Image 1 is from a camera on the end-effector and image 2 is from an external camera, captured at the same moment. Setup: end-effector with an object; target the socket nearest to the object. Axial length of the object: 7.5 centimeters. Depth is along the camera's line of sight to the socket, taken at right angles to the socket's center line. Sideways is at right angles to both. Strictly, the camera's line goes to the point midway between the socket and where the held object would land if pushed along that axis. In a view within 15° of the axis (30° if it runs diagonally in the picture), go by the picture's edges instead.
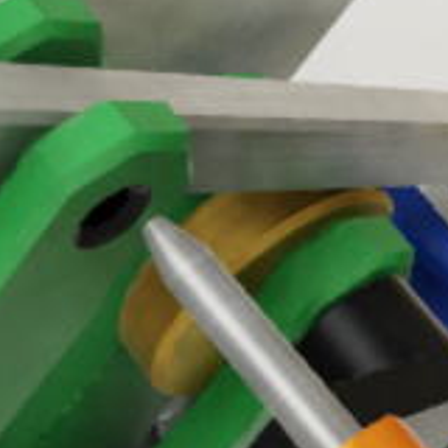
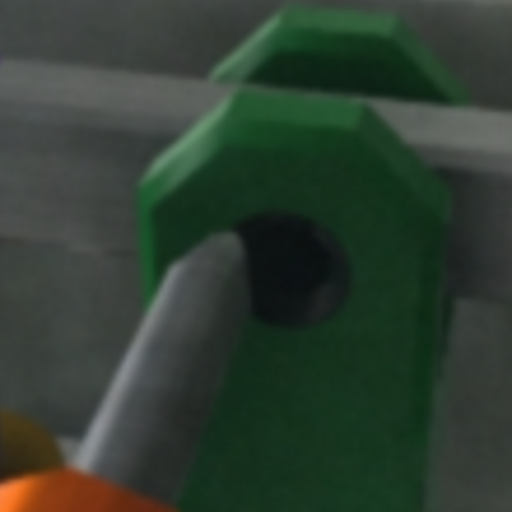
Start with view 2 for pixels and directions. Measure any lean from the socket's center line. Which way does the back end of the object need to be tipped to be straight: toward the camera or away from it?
The back end needs to be tipped away from the camera.
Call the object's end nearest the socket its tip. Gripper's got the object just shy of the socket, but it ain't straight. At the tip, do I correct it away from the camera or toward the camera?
Toward
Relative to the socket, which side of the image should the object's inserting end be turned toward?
Right
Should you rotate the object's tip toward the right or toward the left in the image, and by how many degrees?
Toward the right, 2°
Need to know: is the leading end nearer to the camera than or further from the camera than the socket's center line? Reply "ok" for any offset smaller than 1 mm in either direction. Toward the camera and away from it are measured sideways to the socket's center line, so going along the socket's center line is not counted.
nearer
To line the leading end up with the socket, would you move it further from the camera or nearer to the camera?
further
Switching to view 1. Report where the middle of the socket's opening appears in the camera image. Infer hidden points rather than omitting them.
(112, 216)
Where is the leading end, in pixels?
(152, 224)
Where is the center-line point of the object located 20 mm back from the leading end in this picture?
(267, 362)
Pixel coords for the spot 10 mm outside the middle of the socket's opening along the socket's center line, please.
(162, 282)
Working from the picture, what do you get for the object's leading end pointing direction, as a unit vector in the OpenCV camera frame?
[-0.60, -0.66, 0.45]
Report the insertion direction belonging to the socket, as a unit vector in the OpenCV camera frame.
[-0.57, -0.67, 0.47]
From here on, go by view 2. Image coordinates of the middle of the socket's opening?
(284, 271)
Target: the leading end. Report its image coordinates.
(227, 249)
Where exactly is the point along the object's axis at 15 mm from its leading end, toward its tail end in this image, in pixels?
(175, 368)
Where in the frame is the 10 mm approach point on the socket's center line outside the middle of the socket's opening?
(254, 344)
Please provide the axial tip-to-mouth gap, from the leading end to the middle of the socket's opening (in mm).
6.1
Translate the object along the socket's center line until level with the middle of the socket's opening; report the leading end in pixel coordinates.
(247, 208)
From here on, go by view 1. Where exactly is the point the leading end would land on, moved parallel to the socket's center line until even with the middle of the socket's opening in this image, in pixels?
(121, 184)
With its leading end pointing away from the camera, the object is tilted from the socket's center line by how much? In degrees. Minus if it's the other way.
-1
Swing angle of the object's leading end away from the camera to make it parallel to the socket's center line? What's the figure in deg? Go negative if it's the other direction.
+1
